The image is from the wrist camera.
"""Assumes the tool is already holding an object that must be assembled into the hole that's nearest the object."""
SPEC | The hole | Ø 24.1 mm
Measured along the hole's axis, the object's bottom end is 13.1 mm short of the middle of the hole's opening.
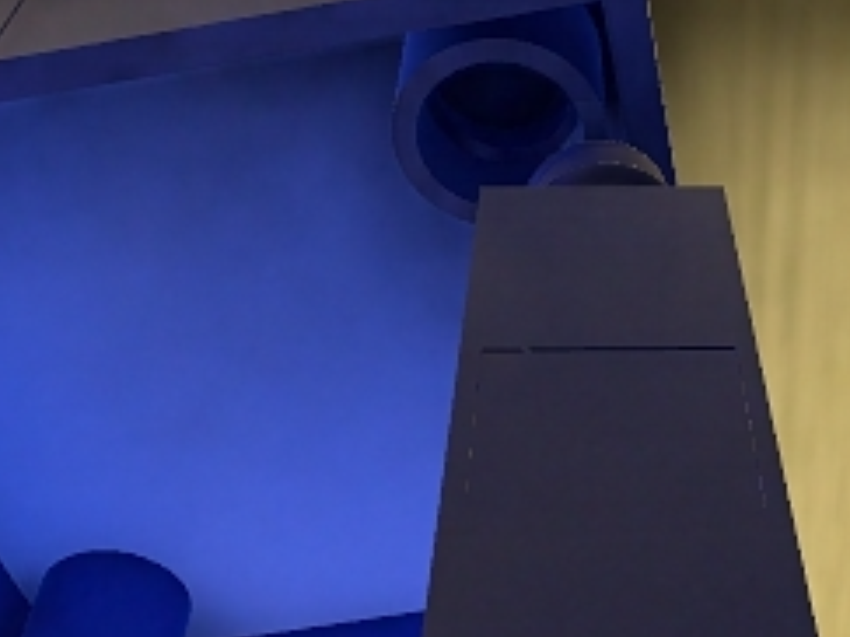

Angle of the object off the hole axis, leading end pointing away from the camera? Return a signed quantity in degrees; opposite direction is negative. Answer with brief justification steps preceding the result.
Leading end at (598, 202)
50 mm back along its center line: (605, 403)
If it were straight, that would be at (613, 442)
The difference has a component of 37.4 px towards the camera
At about 6.6 px/mm, that's 37.4 / 6.6 = 5.7 mm
Its tail end leans asin(5.7 / 50) = 7° that way, so its leading end points away from the camera
So: 7

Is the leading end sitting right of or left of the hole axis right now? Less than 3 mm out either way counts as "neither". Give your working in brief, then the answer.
Leading end at (598, 202), hole at (499, 137)
Gap along the axis ≈ 13.1 mm
Pushed straight in, it lands at (595, 154)
Its miss has a component of 95.6 px right
Scale that way ≈ 6.75 px/mm
Offset = 95.6 / 6.75 = 14.2 mm
So: Right

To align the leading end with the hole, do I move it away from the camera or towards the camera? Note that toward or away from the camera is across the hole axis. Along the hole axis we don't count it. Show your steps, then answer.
Leading end at (598, 202), hole at (499, 137)
Gap along the axis ≈ 13.1 mm
Pushed straight in, it lands at (595, 154)
Its miss has a component of 17.3 px away from the camera
Scale that way ≈ 5.89 px/mm
Offset = 17.3 / 5.89 = 2.9 mm
So: Towards
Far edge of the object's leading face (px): (597, 266)
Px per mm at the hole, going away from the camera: 6.0
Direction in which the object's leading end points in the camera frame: [-0.05, -0.55, 0.83]
